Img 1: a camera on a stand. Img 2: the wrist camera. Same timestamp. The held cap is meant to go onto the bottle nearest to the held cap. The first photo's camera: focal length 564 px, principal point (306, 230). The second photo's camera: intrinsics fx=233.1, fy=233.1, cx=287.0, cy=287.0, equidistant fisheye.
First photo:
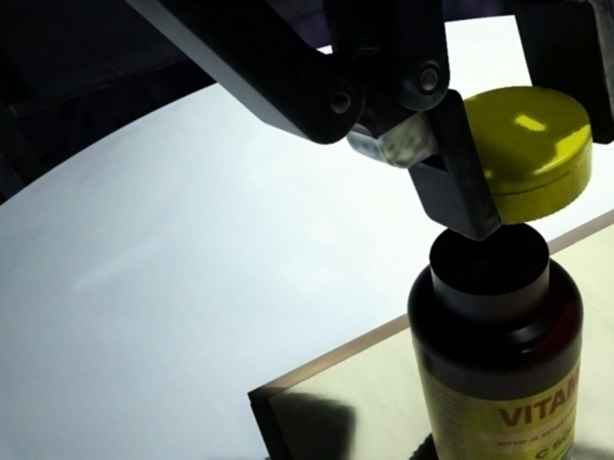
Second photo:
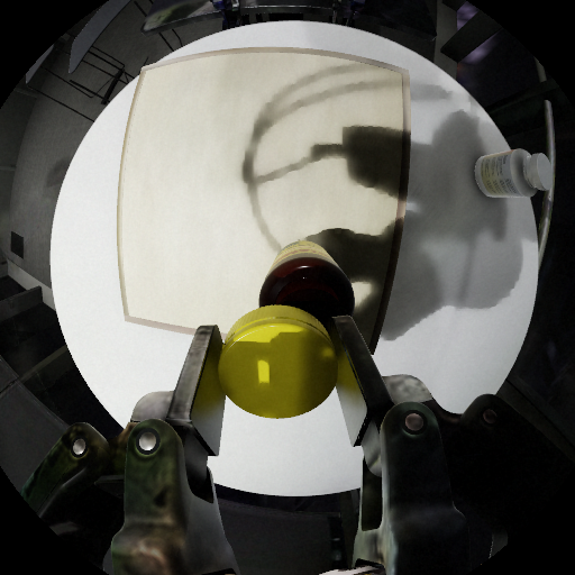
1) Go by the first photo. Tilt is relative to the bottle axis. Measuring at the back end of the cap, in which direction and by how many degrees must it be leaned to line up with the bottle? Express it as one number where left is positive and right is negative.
-3°

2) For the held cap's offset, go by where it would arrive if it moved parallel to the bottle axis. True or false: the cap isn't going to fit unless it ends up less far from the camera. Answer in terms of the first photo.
True

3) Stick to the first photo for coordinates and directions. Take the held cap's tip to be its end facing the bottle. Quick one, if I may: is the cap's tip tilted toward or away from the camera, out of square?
Away

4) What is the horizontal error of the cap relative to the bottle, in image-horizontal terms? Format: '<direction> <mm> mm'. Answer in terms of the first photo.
right 6.8 mm
